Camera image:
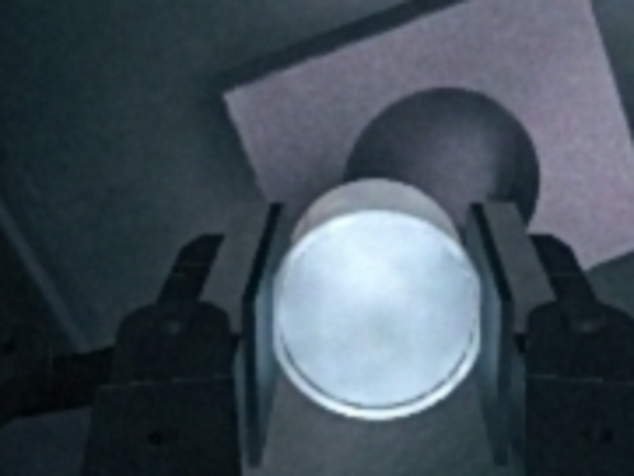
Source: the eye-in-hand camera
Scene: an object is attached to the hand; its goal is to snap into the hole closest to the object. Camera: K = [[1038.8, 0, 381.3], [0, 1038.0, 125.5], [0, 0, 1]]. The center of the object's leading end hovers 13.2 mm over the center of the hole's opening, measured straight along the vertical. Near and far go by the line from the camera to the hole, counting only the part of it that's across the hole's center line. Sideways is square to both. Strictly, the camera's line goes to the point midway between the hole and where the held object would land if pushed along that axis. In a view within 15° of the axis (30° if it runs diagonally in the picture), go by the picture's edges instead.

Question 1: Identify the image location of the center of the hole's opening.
(443, 186)

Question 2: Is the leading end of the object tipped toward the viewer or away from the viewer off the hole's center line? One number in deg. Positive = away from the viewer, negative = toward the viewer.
7

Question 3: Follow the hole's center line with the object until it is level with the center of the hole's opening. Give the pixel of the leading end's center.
(363, 236)

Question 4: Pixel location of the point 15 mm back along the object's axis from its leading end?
(376, 295)

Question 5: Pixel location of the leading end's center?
(375, 263)

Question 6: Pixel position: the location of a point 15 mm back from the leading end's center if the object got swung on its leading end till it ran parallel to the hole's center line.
(390, 299)

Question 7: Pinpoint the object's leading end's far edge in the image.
(417, 335)

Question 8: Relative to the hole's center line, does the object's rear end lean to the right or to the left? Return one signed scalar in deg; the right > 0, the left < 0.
-6

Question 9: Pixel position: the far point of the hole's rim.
(489, 266)

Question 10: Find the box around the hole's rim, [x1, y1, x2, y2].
[343, 87, 539, 281]

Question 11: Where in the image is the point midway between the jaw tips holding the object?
(376, 280)

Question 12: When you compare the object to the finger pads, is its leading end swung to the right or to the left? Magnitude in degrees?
0 degrees

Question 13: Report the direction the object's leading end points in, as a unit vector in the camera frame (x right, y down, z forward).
[-0.02, -0.18, 0.98]

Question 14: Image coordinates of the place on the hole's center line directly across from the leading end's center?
(461, 209)
